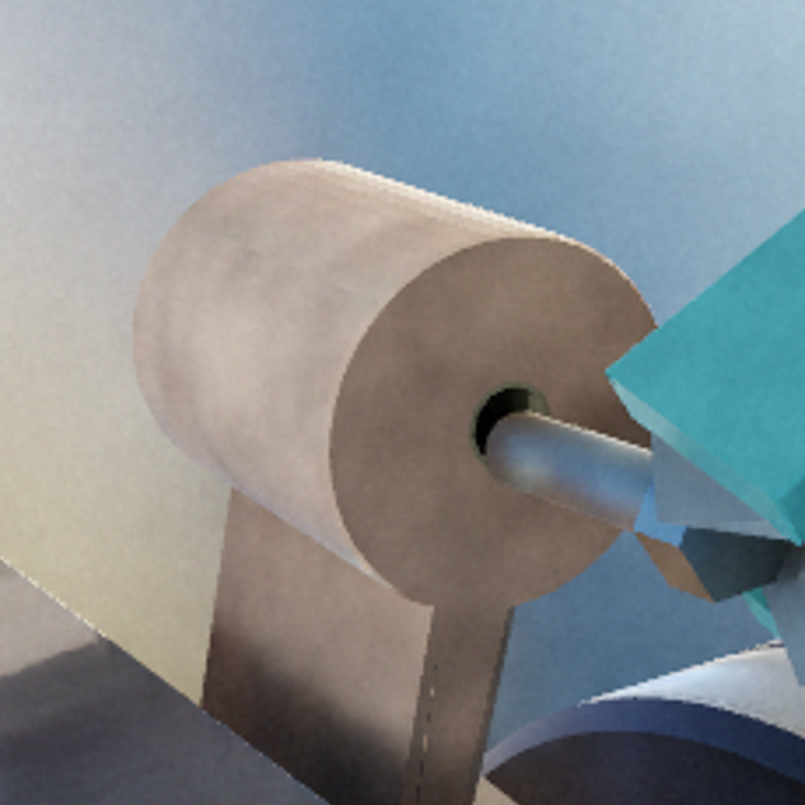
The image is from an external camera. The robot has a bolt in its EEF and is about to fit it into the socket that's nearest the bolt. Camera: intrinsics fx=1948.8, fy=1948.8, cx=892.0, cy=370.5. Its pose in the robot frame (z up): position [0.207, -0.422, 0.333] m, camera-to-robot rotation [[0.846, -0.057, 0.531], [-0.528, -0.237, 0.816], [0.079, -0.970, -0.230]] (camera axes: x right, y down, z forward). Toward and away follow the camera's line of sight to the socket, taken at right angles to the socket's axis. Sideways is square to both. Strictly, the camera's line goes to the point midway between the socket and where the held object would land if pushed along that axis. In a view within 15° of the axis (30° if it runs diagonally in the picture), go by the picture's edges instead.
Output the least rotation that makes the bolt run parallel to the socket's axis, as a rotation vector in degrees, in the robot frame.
[3, 0, -4]
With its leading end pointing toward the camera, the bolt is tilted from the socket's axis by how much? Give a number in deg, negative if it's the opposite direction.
2
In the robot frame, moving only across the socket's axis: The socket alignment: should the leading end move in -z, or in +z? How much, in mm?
0.0 mm
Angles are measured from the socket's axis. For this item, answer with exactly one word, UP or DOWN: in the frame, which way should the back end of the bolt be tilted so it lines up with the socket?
DOWN
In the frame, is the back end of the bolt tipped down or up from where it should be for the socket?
up
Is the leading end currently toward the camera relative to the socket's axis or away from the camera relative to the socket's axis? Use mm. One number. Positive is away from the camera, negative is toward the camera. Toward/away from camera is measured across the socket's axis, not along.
-2.4
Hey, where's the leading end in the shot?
(517, 448)
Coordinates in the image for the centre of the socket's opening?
(510, 426)
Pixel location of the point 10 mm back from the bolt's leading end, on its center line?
(594, 474)
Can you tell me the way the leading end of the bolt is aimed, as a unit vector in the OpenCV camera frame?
[-0.70, -0.17, 0.69]
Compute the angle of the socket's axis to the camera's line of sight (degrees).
34
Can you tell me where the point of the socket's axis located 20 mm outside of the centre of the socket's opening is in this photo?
(650, 493)
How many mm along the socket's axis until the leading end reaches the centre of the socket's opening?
5.8 mm
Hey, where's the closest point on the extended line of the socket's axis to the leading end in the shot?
(548, 444)
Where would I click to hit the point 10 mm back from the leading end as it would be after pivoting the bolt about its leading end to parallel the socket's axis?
(586, 482)
